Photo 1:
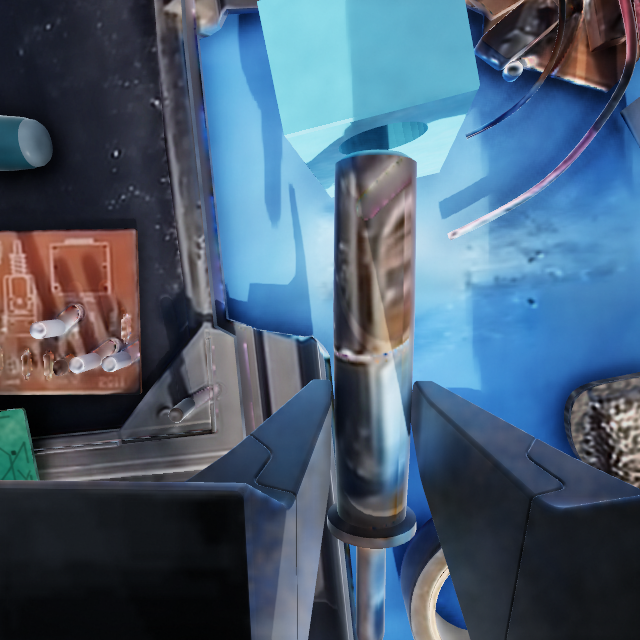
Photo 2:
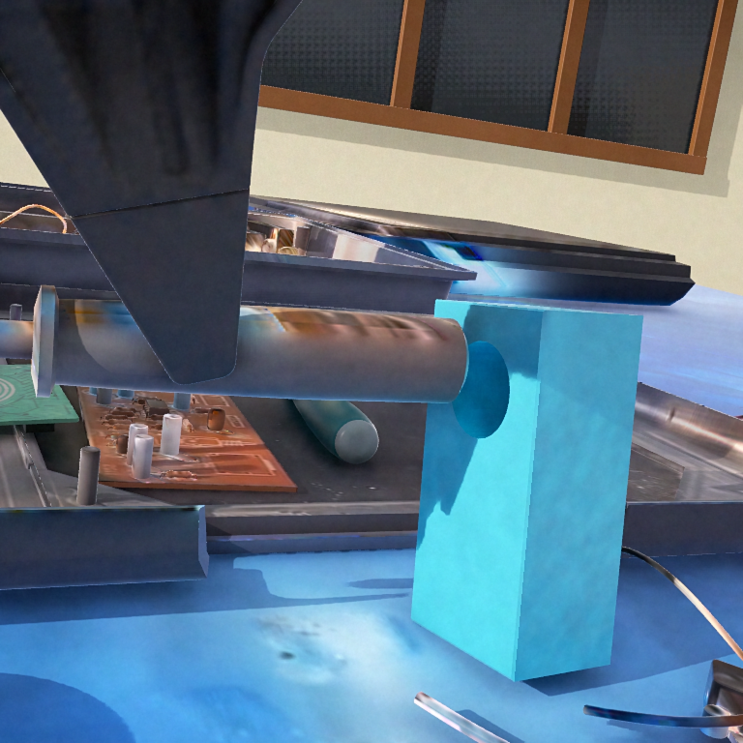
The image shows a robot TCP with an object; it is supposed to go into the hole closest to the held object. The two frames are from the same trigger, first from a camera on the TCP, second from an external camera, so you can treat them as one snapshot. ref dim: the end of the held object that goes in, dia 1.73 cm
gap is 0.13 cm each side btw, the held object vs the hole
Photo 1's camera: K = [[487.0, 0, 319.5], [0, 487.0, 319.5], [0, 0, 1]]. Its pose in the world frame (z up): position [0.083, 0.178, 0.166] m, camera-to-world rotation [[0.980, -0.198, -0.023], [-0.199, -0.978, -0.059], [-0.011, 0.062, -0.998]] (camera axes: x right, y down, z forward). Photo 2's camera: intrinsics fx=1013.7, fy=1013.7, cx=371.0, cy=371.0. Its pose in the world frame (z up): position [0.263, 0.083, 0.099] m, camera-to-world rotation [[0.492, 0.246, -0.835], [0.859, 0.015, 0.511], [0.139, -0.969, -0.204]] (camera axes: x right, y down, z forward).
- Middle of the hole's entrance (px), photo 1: (382, 139)
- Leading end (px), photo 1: (375, 157)
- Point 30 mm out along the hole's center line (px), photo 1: (408, 273)
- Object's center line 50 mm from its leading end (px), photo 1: (372, 391)
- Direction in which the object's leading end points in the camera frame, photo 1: [0.00, -1.00, -0.09]
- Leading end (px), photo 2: (455, 361)
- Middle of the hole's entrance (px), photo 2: (479, 389)
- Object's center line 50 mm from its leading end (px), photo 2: (209, 349)
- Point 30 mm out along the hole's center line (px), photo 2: (351, 388)
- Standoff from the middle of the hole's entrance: 5 mm
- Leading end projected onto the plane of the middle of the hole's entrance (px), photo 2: (474, 361)
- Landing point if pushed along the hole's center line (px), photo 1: (371, 135)
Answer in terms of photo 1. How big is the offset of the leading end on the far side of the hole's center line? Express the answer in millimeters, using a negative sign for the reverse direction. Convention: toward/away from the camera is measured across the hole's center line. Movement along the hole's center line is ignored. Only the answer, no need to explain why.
-6
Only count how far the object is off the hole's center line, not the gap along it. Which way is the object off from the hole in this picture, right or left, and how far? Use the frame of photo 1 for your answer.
Left, 2 mm
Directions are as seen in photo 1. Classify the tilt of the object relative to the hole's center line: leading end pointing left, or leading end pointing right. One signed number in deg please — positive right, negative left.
+12
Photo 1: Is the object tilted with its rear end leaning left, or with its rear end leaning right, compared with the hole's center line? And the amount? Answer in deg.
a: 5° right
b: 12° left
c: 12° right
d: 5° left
b
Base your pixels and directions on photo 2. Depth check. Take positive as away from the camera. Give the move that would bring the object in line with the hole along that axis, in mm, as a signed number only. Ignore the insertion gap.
-2
